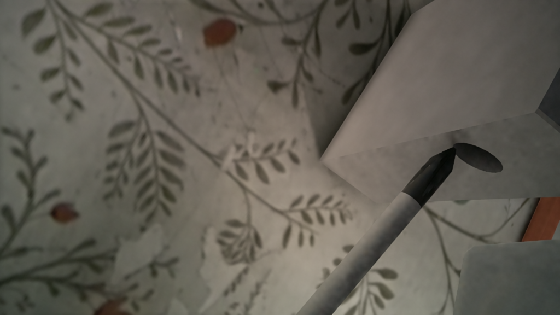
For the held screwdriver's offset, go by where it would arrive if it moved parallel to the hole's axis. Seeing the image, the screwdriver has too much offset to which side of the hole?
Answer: The left

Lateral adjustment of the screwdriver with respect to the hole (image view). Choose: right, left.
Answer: Right

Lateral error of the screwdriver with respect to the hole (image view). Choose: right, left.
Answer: Left

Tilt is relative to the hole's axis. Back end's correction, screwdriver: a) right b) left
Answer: a

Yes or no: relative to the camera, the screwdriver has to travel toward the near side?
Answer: Yes
